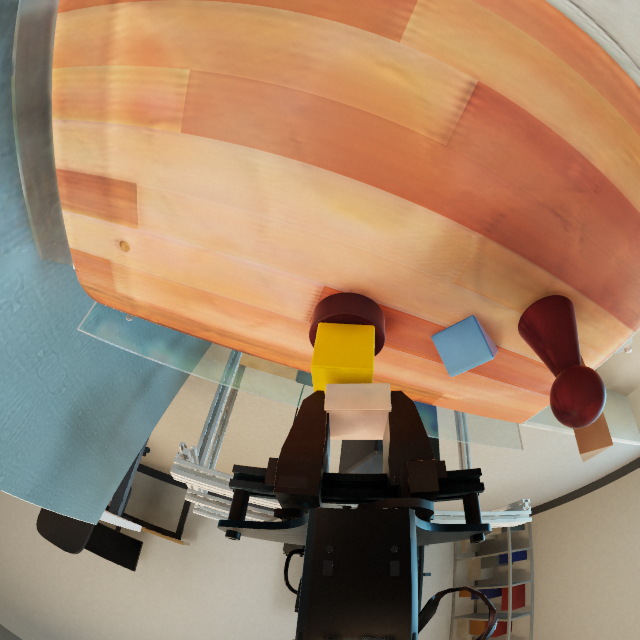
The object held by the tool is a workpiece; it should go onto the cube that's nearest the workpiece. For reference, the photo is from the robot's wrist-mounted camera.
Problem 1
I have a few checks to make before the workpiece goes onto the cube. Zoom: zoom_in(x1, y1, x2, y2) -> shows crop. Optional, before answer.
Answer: zoom_in(260, 310, 430, 480)
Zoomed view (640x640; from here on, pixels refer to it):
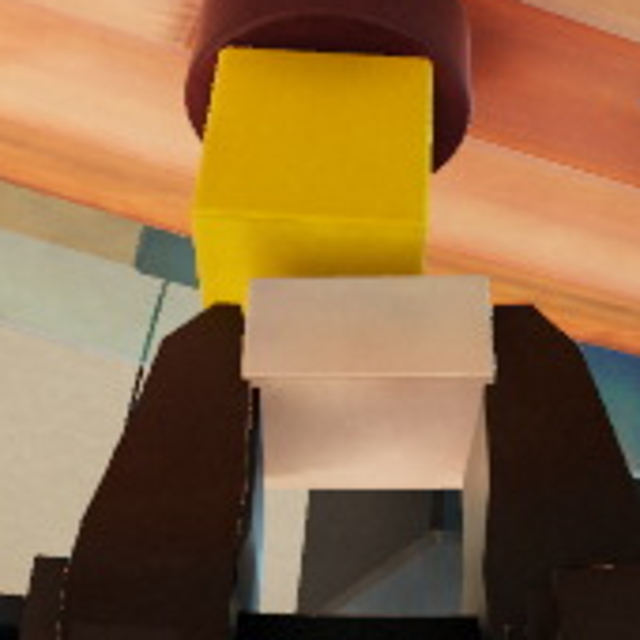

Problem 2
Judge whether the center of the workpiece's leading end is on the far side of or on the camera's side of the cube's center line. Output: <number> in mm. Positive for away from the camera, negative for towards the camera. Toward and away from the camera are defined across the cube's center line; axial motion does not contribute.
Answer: +4.4

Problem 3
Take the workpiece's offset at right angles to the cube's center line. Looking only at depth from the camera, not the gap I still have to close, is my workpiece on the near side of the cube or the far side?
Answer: It's on the far side.

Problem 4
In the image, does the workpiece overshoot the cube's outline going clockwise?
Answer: No.

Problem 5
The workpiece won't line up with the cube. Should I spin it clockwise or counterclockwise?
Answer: Spin it 3° clockwise.

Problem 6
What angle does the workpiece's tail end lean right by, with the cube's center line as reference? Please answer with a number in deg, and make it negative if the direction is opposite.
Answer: +3

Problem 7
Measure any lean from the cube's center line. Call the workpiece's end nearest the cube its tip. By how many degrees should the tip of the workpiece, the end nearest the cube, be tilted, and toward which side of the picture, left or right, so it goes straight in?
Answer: 3° to the right
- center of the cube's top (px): [308, 287]
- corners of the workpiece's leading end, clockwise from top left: [248, 275], [488, 272], [472, 396], [264, 397]
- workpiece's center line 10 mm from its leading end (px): [368, 408]
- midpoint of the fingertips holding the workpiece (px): [368, 348]
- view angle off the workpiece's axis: 56 degrees
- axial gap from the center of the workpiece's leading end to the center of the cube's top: 4.6 mm
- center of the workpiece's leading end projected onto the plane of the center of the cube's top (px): [370, 310]
